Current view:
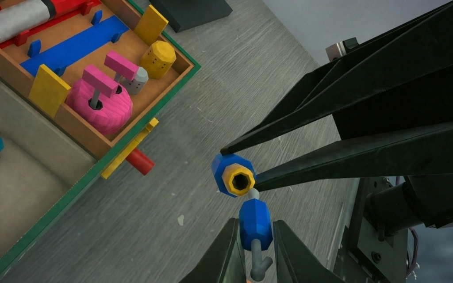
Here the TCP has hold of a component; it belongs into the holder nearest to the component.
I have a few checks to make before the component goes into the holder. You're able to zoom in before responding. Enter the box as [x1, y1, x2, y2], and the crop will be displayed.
[220, 160, 320, 260]
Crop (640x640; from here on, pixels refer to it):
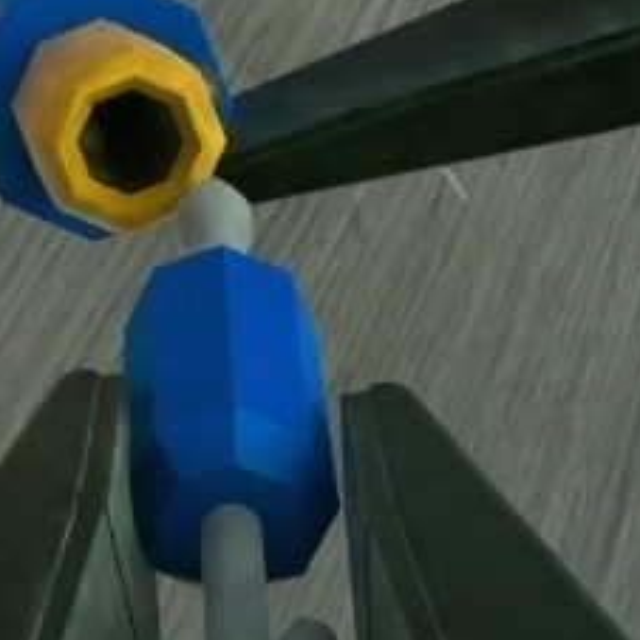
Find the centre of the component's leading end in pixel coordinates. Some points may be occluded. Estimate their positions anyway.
[211, 189]
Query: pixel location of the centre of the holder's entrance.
[133, 143]
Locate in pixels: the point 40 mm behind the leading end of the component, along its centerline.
[235, 598]
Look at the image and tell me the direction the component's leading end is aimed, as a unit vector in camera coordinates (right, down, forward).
[0.05, -0.28, 0.96]
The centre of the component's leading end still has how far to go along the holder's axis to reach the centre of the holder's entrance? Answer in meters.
Hard to tell when looking along the axis: probably 0.0000 to 0.0050 m. A look from the side would settle it.
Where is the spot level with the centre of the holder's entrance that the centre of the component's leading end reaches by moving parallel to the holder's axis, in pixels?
[207, 184]
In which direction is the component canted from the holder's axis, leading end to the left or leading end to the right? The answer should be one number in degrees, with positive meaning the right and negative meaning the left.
+7
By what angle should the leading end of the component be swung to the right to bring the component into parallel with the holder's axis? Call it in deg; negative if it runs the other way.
-7
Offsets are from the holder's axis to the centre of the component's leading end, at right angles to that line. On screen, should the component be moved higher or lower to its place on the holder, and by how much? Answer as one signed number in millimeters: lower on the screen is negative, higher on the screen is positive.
+2.5 mm
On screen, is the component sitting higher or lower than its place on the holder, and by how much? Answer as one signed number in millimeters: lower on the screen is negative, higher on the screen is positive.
-2.5 mm
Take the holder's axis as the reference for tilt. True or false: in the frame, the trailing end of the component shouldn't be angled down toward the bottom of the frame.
True
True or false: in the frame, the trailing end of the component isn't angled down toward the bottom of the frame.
False
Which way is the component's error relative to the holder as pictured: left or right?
Right
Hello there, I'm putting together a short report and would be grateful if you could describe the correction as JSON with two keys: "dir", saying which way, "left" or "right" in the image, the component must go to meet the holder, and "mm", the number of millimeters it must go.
{"dir": "left", "mm": 4.4}
